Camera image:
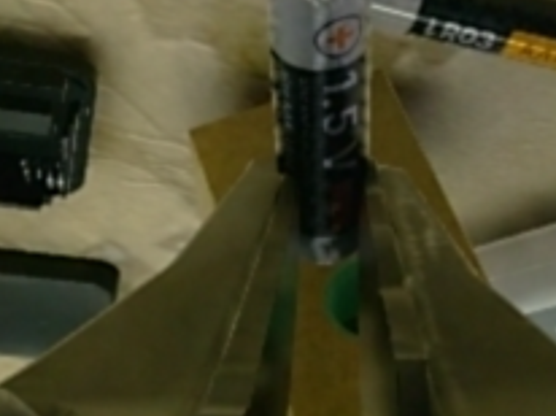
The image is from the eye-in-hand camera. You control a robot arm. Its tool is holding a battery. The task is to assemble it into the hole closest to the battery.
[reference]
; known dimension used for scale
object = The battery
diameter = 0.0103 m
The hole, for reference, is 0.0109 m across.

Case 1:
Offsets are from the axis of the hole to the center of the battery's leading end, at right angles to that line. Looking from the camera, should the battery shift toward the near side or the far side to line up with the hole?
Far side

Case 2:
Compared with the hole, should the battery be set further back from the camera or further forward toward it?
Further back

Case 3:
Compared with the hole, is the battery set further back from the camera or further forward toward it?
Further forward

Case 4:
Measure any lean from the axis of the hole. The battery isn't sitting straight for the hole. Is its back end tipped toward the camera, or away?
Away

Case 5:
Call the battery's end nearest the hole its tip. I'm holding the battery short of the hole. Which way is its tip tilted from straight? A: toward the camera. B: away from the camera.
A

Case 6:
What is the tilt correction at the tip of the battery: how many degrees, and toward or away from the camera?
8° away from the camera

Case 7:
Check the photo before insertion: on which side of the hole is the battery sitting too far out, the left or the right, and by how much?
The left, 6 mm

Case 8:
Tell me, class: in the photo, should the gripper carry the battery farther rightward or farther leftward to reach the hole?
It should carry it farther rightward.
